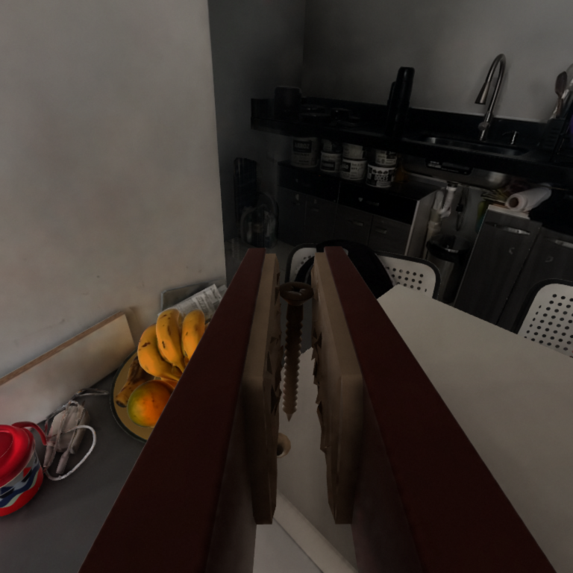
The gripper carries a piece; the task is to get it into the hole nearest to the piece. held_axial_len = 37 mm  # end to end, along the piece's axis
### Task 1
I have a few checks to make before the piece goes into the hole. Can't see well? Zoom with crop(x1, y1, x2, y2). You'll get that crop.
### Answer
crop(180, 260, 440, 520)
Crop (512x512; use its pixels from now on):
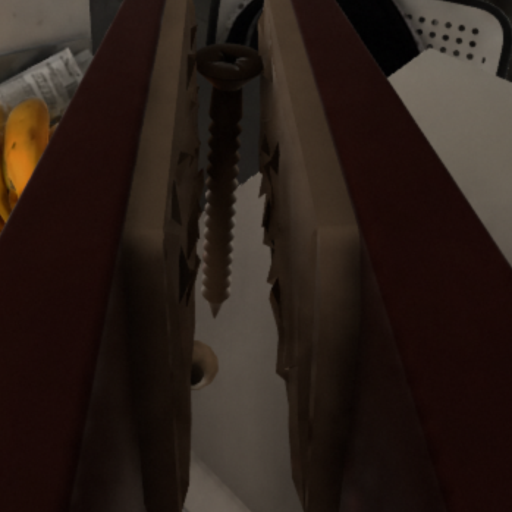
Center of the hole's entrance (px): (191, 364)
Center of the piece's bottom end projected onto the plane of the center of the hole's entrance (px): (209, 389)

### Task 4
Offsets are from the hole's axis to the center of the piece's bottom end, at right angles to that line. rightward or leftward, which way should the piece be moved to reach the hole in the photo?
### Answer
leftward

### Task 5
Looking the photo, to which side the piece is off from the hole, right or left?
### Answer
Right

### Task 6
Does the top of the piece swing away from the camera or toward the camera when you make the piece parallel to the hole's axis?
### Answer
Toward

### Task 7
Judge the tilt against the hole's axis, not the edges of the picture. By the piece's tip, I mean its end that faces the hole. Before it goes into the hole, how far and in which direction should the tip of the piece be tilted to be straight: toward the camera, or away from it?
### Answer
5° away from the camera
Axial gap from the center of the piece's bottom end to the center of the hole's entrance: 15 mm

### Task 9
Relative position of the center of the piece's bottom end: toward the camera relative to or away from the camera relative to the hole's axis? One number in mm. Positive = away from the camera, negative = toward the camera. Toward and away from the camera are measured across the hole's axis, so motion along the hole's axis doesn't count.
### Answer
-4
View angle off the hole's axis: 33 degrees
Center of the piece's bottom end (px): (214, 319)
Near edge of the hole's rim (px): (189, 386)
